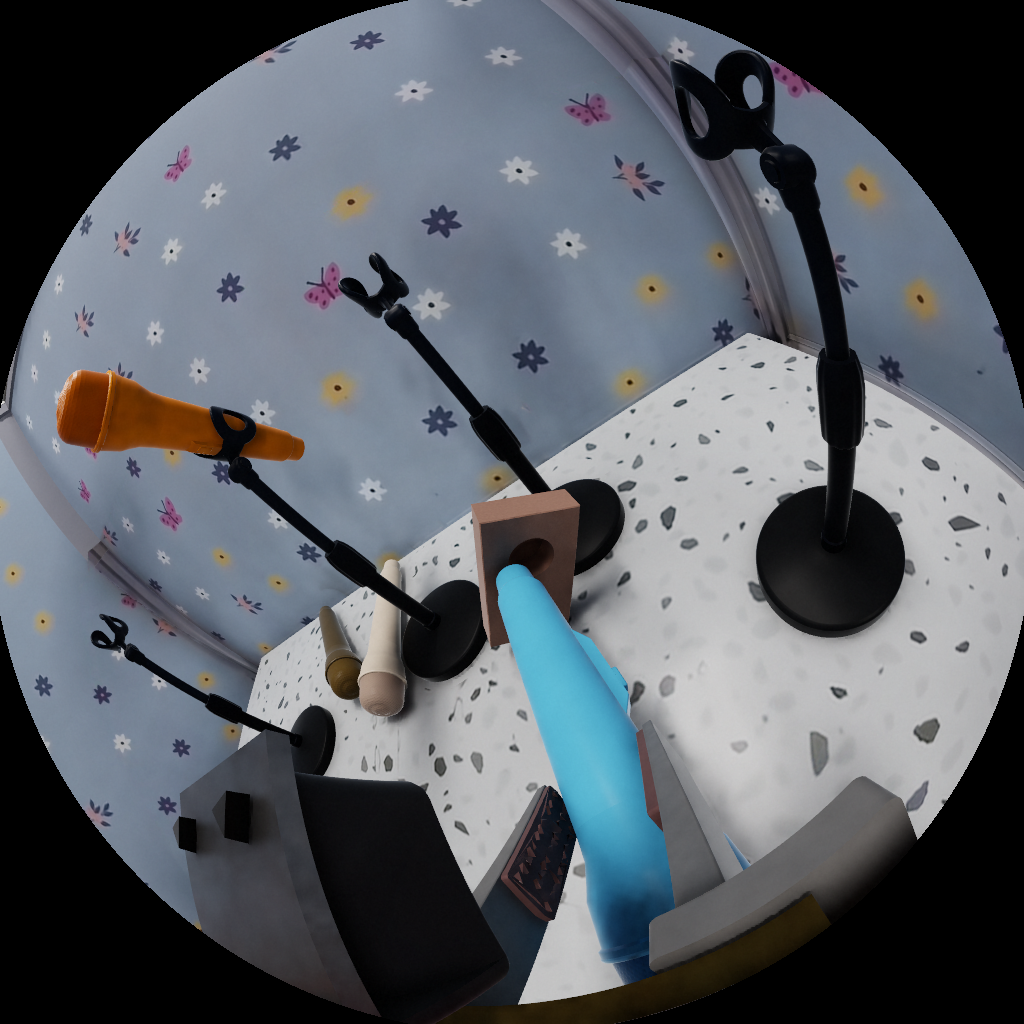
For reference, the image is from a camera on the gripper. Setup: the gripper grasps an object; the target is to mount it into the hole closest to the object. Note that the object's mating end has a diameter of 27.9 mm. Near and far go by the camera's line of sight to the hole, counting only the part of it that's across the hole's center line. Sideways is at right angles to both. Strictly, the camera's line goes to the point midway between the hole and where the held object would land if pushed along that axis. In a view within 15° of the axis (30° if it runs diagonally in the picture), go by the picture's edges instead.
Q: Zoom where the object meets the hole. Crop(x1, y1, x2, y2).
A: crop(380, 480, 600, 700)
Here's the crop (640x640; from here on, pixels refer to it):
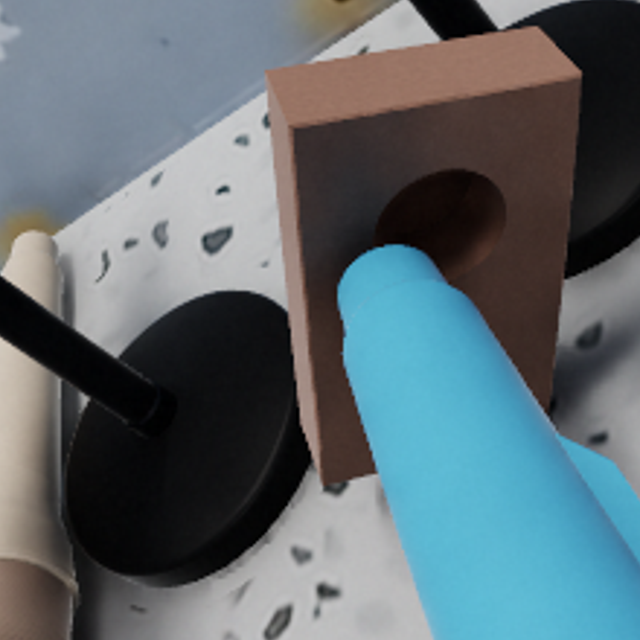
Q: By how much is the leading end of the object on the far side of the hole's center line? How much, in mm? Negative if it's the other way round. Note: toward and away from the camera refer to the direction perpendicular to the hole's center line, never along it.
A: 2.5
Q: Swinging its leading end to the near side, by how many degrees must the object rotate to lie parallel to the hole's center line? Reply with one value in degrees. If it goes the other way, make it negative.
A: 8.6
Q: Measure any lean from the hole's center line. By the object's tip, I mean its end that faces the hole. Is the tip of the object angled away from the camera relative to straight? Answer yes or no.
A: yes
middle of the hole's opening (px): (441, 229)
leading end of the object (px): (387, 287)
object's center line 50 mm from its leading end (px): (454, 429)
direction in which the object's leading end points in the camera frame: [-0.24, -0.35, 0.90]
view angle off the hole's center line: 41.8 deg
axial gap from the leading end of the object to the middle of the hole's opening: 6.0 mm
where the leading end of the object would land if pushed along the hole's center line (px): (379, 270)
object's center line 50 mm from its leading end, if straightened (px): (467, 453)
